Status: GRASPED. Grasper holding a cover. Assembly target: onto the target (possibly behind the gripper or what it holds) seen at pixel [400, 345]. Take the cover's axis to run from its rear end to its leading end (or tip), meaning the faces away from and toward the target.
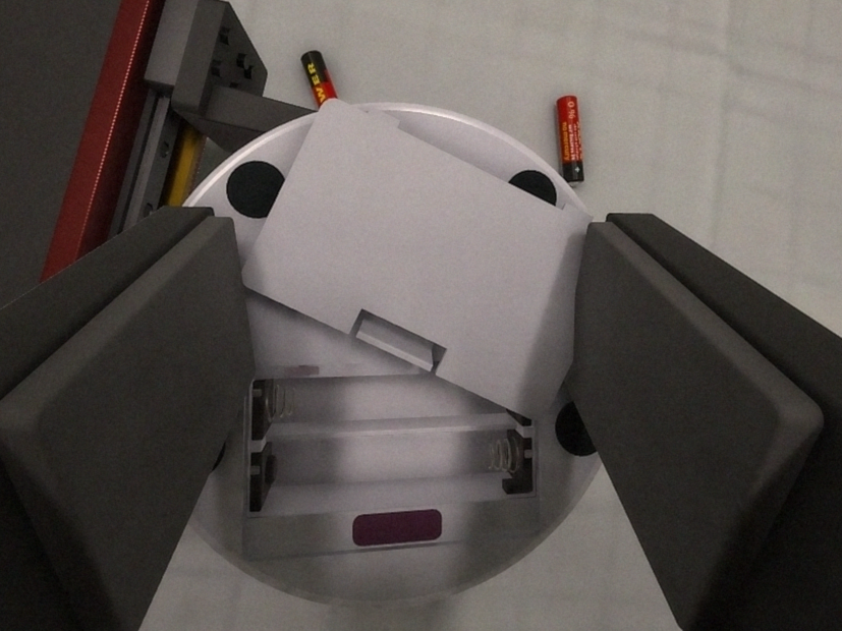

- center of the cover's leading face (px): (400, 326)
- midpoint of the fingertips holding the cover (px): (411, 299)
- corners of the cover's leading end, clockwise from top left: (371, 303), (437, 334), (430, 348), (364, 317)
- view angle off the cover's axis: 12°
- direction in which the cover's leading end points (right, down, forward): [-0.05, -0.03, 1.00]
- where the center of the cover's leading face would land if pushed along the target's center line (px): (398, 323)
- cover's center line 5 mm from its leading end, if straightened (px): (404, 329)

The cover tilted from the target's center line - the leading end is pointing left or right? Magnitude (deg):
right, 6°

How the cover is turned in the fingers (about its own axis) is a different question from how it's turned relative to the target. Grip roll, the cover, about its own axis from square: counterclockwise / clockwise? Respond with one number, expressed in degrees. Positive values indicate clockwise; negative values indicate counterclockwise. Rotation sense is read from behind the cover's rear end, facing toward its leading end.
25

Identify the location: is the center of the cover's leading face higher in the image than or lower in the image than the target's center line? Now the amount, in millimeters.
higher, 3.7 mm

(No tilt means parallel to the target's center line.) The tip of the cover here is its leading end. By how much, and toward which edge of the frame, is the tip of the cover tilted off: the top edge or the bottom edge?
6° toward the top edge

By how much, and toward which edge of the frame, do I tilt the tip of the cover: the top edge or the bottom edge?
6° toward the bottom edge

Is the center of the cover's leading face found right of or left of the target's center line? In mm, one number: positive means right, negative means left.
-0.2
